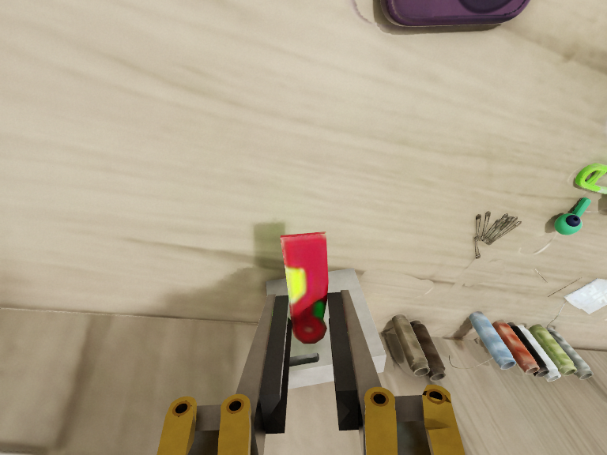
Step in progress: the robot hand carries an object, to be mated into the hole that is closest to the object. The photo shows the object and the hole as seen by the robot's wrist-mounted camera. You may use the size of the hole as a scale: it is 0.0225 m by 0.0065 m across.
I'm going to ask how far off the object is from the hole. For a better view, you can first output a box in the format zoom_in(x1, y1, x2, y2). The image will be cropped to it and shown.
zoom_in(200, 230, 380, 410)
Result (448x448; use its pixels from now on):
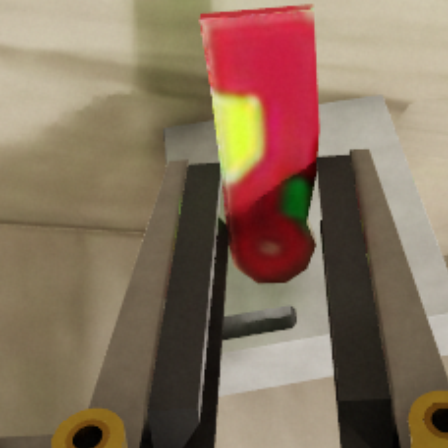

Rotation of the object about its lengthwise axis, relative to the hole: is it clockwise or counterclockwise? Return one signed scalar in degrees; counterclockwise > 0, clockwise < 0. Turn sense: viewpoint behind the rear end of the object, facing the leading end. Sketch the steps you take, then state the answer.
Across its leading end, its midline runs from [255, 282] to [295, 277]
Matched to the hole, that would run from [255, 282] to [294, 276]
So it's rolled about 2° clockwise
=> -2

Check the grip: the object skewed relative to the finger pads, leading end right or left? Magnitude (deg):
1 degree left

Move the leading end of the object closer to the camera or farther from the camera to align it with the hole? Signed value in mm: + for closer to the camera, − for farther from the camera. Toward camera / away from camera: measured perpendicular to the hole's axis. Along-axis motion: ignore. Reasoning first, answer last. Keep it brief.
Leading end at [275, 279], hole at [254, 323]
Gap along the axis ≈ 24.2 mm
Pushed straight in, it lands at [279, 332]
Its miss has a component of 12.0 px closer to the camera
Scale that way ≈ 3.63 px/mm
Offset = 12.0 / 3.63 = 3.3 mm
=> -3.3

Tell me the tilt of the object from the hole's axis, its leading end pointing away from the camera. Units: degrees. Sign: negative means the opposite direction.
-15

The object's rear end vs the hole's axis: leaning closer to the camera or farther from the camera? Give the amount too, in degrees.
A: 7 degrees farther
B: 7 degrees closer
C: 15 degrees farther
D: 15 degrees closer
C

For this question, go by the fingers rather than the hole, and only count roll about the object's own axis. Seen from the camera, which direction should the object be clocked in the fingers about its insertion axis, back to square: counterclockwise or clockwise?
clockwise

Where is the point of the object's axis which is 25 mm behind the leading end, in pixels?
[268, 195]

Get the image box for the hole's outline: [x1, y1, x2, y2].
[212, 305, 296, 341]

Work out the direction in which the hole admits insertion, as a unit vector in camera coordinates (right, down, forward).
[0.06, 0.77, 0.63]
